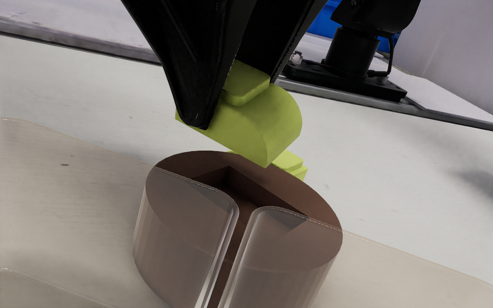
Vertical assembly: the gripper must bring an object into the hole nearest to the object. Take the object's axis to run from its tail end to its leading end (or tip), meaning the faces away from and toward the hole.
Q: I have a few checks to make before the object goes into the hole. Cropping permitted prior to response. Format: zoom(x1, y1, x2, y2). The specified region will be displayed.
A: zoom(90, 38, 360, 308)
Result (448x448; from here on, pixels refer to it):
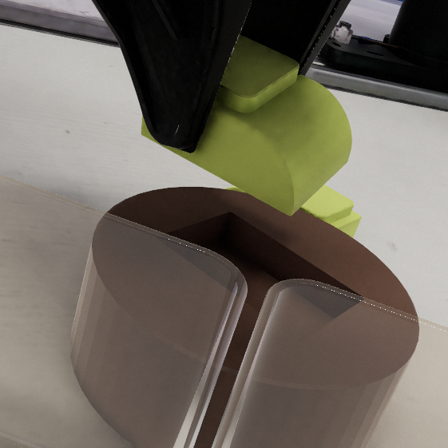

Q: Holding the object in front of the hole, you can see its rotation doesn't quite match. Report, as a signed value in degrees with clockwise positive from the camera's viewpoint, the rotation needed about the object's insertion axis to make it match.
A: +8 degrees

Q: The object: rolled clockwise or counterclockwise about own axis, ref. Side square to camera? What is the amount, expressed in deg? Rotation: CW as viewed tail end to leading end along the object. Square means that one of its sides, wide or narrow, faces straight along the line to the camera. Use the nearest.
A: clockwise, 27°

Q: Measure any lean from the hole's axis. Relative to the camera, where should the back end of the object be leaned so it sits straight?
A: Away from the camera

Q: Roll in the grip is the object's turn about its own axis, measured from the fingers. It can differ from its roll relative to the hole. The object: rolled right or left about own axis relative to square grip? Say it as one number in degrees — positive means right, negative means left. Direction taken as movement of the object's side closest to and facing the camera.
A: 12

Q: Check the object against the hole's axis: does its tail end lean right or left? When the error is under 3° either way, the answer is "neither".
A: left

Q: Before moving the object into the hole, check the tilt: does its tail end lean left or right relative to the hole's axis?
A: left

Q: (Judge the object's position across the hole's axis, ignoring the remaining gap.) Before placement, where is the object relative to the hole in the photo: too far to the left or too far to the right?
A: It's too far to the left.

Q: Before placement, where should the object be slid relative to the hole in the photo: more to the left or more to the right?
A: It should be slid more to the right.

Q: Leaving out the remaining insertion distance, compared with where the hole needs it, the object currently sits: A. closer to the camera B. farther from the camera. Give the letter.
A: B

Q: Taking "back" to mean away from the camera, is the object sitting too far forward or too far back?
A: too far back

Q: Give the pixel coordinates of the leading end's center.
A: (245, 148)

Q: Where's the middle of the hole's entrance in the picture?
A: (261, 268)

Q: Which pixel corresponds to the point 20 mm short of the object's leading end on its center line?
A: (258, 85)

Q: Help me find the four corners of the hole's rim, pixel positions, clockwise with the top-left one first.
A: (154, 237), (230, 211), (365, 298), (300, 341)

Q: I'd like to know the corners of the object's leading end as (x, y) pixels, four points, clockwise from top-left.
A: (139, 134), (209, 92), (348, 162), (290, 217)

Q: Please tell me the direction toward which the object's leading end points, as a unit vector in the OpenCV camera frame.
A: [-0.17, 0.77, 0.62]

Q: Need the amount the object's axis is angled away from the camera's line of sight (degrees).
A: 55°

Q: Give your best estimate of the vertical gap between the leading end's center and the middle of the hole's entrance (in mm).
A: 24.8 mm

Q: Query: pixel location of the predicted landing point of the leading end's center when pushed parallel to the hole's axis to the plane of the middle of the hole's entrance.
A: (221, 225)
